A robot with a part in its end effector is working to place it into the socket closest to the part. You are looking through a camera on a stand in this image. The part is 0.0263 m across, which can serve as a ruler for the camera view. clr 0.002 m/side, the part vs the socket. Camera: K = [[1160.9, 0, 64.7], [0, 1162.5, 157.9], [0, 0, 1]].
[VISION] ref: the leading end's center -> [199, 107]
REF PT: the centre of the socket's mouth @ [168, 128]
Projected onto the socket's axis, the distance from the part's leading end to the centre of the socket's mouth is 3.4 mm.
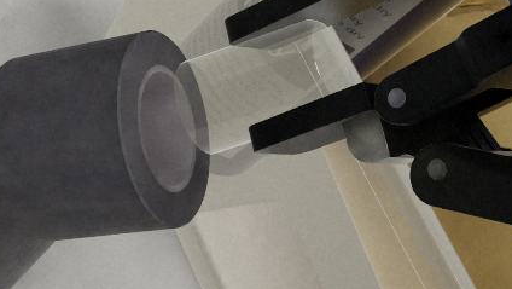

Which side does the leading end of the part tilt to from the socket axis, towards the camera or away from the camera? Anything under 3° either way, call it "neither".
neither
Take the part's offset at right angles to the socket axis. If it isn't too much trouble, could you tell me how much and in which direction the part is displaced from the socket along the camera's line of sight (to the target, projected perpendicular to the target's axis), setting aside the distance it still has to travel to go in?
14.6 mm away from the camera
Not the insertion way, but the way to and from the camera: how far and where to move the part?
14.6 mm closer to the camera
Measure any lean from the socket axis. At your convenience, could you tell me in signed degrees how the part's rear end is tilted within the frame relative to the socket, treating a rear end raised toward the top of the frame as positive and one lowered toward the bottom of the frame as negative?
+9°
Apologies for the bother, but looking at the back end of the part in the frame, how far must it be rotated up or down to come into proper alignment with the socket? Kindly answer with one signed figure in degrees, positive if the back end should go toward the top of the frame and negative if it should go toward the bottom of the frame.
-9°
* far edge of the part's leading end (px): [220, 104]
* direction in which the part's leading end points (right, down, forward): [-0.80, 0.27, 0.54]
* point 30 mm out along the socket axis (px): [275, 111]
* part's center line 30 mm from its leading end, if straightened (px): [304, 90]
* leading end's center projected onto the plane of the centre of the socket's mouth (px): [188, 109]
